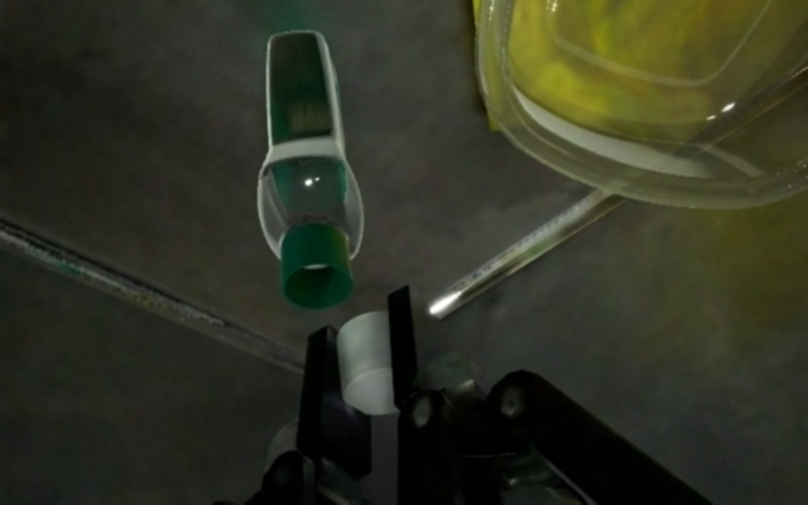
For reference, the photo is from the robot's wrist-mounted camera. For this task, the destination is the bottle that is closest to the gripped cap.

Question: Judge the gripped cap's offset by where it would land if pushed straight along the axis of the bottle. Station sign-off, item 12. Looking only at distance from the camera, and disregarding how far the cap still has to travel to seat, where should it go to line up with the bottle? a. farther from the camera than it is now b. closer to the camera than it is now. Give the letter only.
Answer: b
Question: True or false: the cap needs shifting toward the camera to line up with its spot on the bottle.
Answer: True
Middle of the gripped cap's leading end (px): (376, 336)
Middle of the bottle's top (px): (317, 287)
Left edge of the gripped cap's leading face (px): (336, 341)
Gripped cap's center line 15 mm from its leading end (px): (383, 381)
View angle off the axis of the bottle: 48°
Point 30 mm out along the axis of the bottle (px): (323, 379)
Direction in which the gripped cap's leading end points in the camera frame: [-0.17, -0.69, 0.71]
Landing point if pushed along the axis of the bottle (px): (371, 304)
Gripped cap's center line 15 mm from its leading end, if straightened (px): (383, 381)
